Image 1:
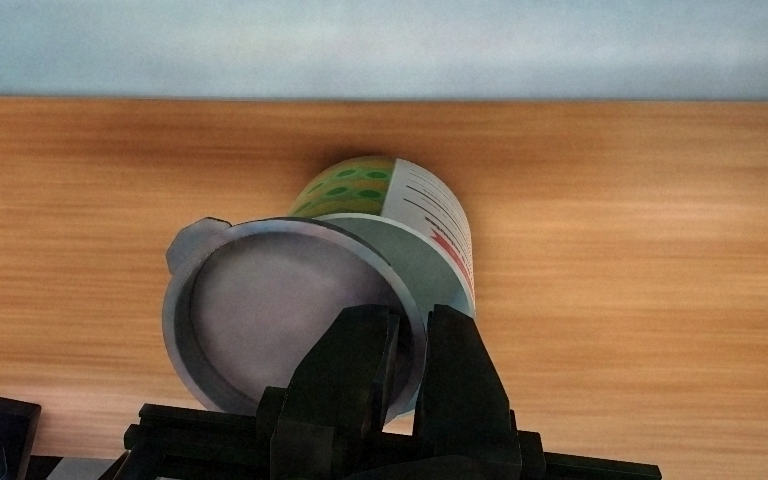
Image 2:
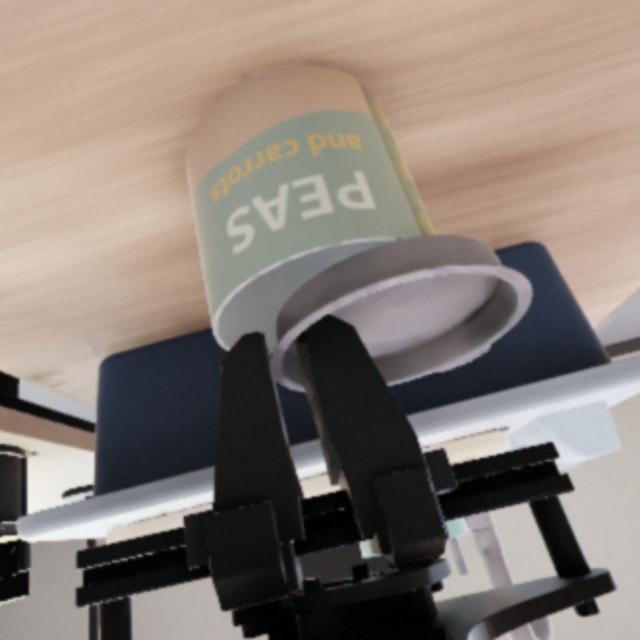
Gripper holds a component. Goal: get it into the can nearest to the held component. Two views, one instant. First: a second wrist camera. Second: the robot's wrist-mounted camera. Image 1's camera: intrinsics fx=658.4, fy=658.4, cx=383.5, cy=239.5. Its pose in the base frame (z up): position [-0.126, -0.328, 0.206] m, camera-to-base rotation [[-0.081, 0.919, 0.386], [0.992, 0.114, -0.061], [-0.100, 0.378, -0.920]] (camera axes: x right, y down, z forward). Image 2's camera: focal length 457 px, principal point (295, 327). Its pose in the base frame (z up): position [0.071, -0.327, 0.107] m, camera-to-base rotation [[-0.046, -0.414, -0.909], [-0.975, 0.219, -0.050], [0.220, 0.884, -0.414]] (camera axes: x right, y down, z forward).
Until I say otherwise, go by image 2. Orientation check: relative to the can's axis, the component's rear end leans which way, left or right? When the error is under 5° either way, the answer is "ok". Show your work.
Leading end at (385, 308)
10 mm back along its center line: (397, 342)
If it were straight, that would be at (397, 342)
The difference has a component of 0.0 px left
At about 3.98 px/mm, that's 0.0 / 3.98 = 0.0 mm
Its rear end leans asin(0.0 / 10) = 0° that way
Answer: ok
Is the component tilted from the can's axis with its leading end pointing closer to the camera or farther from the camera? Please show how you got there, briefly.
If it were straight, the component would be seen about 67° from end-on
It's seen about 64° from end-on
Its rear end leans 67 - 64 = 3° closer to the camera, so its leading end points farther from the camera
Answer: Farther
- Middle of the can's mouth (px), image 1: (355, 324)
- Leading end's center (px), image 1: (301, 321)
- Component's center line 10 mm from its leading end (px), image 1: (293, 342)
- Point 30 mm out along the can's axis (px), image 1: (336, 391)
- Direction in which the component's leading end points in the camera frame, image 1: [0.09, -0.42, 0.90]
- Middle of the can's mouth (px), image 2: (332, 312)
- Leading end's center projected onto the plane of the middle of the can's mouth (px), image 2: (382, 301)
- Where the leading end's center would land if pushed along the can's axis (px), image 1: (303, 316)
